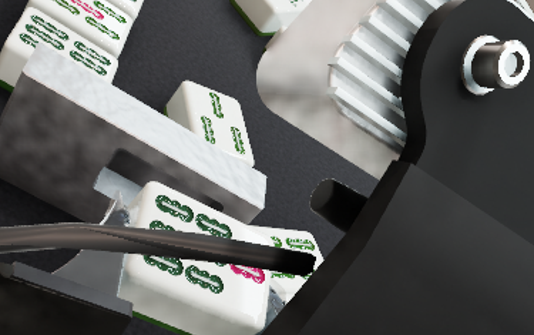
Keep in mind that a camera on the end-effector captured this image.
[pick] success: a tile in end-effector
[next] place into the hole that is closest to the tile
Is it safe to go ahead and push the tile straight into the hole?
Not yet. Swing the tile's back end 11 degrees to the near side, pivoting on its leading end. Move the tile 15 mm left and 26 mm to the far side. Then guide it straight in.
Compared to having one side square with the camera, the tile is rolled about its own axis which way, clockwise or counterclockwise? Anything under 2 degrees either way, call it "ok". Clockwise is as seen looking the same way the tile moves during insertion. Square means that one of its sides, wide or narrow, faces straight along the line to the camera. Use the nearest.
Clockwise
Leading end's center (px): (198, 224)
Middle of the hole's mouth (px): (158, 196)
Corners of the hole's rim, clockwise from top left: (117, 145), (226, 206), (194, 242), (90, 186)
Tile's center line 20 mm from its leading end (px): (188, 278)
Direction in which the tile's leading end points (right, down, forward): [0.15, -0.84, 0.52]
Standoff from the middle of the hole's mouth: 37 mm
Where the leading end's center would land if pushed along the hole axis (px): (212, 151)
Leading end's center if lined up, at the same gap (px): (139, 268)
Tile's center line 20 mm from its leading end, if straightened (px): (189, 271)
